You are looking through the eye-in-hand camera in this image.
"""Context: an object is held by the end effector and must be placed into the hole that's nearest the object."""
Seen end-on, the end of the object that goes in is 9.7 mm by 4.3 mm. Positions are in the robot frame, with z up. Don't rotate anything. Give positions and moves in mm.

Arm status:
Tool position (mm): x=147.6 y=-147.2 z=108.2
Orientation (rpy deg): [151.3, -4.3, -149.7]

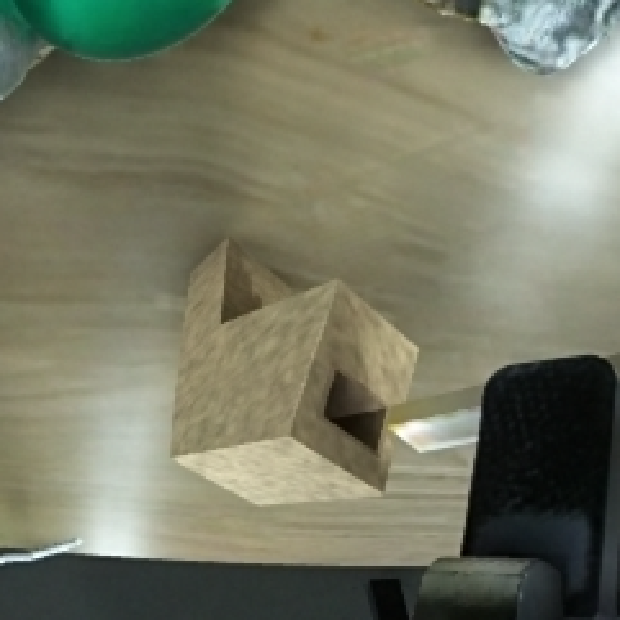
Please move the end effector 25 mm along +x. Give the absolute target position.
x=172.6 y=-147.2 z=108.2
